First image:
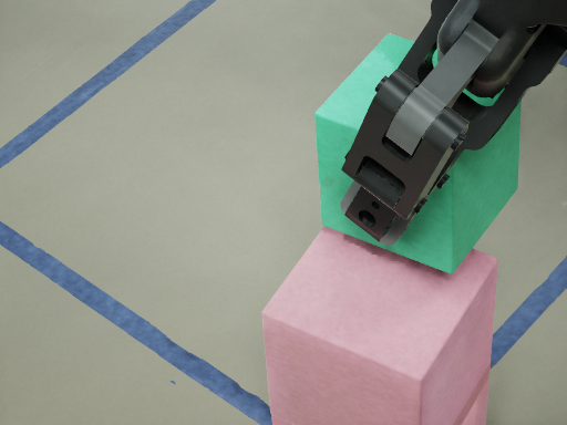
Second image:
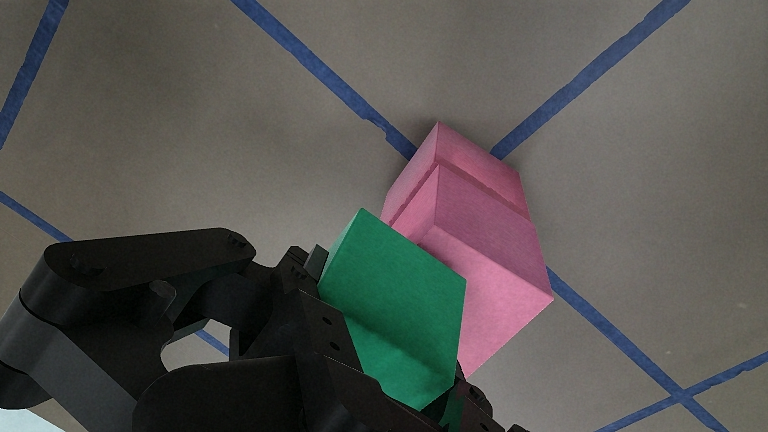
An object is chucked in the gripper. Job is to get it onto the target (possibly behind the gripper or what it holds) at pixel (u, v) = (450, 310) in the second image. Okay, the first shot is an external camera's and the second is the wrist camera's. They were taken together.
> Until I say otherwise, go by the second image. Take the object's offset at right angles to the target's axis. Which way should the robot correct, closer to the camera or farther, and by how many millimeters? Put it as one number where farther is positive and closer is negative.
+13.4 mm
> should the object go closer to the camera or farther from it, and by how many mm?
farther from the camera, 13.4 mm
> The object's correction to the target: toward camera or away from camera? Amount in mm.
Away from camera, 13.4 mm.
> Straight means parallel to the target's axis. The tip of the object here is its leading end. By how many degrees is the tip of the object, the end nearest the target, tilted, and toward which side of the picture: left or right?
5° to the right
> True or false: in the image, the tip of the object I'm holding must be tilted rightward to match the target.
False
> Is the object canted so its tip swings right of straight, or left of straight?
Right
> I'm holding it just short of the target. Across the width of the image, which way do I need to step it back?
To the right.
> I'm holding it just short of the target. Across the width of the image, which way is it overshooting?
To the left.
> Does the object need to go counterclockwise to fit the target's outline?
Yes
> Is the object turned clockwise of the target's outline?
Yes.
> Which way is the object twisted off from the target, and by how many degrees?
Clockwise, 2°
